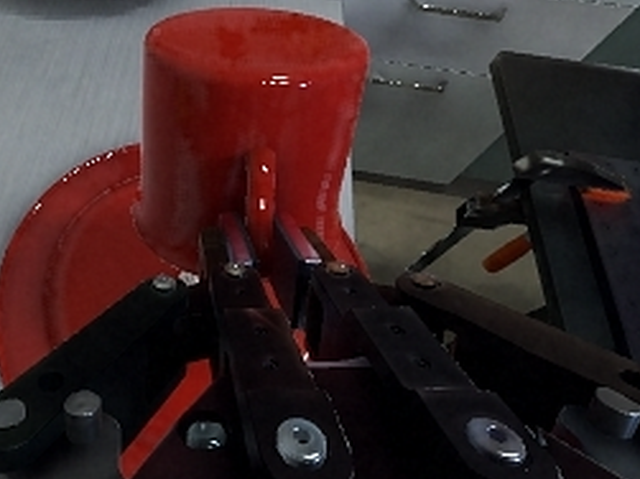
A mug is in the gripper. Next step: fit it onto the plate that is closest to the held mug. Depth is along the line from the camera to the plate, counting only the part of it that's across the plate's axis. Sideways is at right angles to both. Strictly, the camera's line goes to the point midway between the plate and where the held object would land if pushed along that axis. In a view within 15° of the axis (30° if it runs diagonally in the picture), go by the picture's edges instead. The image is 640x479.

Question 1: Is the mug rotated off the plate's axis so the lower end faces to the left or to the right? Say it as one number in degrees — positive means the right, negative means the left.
11
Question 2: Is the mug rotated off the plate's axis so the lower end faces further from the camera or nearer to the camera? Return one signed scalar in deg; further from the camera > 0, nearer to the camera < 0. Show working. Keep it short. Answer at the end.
If it were straight, the mug would be seen about 30° from end-on
It's seen about 54° from end-on
Its top leans 54 - 30 = 24° further from the camera, so its lower end points nearer to the camera
So: -24
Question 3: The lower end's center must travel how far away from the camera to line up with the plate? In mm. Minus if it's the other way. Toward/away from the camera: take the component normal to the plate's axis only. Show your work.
Lower end at (233, 214), plate at (190, 285)
Gap along the axis ≈ 105.4 mm
Pushed straight on, it lands at (202, 291)
Its miss has a component of 1.1 px nearer to the camera
Scale that way ≈ 1.48 px/mm
Offset = 1.1 / 1.48 = 0.7 mm
So: 0.7
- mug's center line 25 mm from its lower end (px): (238, 167)
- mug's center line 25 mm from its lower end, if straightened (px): (244, 185)
